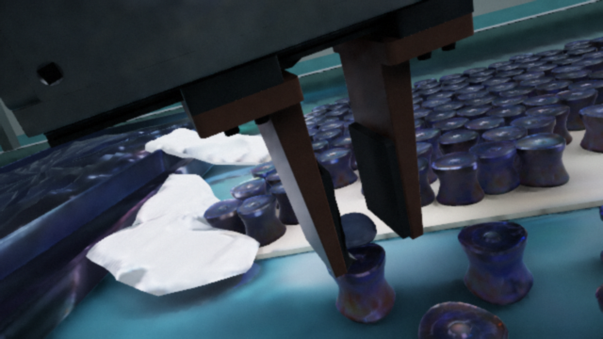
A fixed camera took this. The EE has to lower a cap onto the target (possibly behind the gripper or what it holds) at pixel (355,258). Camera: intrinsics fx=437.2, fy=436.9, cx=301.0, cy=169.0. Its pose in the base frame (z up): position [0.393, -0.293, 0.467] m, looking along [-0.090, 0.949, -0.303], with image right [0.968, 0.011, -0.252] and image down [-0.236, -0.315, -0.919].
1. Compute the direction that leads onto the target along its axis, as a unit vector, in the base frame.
[0.00, 0.00, -1.00]
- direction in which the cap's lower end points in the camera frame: [0.22, 0.84, 0.50]
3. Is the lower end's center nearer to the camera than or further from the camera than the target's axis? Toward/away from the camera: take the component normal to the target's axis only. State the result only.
further
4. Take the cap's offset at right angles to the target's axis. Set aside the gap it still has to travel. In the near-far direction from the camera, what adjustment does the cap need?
Move it nearer the camera.
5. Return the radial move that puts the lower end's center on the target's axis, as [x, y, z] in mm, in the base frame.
[-0.6, -2.8, 0.0]
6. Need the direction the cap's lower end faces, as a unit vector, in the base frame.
[-0.03, 0.21, -0.98]
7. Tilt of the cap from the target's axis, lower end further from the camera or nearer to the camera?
further
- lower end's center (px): (350, 231)
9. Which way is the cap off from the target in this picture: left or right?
right
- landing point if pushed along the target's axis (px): (356, 254)
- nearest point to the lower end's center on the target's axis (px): (349, 235)
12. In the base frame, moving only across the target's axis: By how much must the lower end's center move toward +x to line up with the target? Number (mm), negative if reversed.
-1
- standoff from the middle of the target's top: 10 mm
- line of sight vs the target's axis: 59.6°
